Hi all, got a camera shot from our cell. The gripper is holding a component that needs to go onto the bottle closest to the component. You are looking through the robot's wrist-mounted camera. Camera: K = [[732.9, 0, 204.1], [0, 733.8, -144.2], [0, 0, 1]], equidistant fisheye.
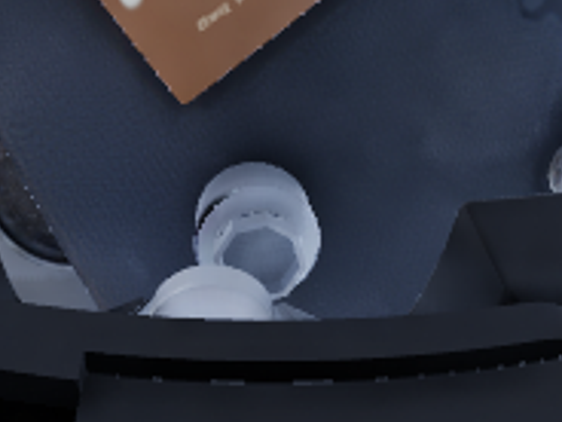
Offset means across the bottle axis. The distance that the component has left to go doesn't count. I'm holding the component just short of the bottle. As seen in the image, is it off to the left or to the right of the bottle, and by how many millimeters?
To the left, 12 mm

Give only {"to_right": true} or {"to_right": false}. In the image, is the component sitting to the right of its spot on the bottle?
{"to_right": false}

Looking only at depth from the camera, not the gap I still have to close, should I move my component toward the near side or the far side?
Toward the near side.

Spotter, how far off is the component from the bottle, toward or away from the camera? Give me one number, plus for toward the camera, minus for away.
-6 mm

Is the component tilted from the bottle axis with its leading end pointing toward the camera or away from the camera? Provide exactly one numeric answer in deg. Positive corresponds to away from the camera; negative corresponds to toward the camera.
-4

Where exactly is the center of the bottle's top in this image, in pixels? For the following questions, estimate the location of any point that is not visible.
[260, 263]

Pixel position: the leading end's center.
[212, 315]

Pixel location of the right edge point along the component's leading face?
[275, 310]

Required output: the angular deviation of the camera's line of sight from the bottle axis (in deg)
22°

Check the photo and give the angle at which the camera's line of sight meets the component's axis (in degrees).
30°

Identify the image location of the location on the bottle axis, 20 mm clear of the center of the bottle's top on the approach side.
[266, 296]

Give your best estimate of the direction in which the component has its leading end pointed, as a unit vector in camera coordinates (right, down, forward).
[0.03, 0.11, 0.99]

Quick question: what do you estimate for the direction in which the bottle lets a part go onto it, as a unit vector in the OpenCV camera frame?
[0.01, 0.18, 0.98]

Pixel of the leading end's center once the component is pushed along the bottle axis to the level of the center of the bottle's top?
[212, 290]
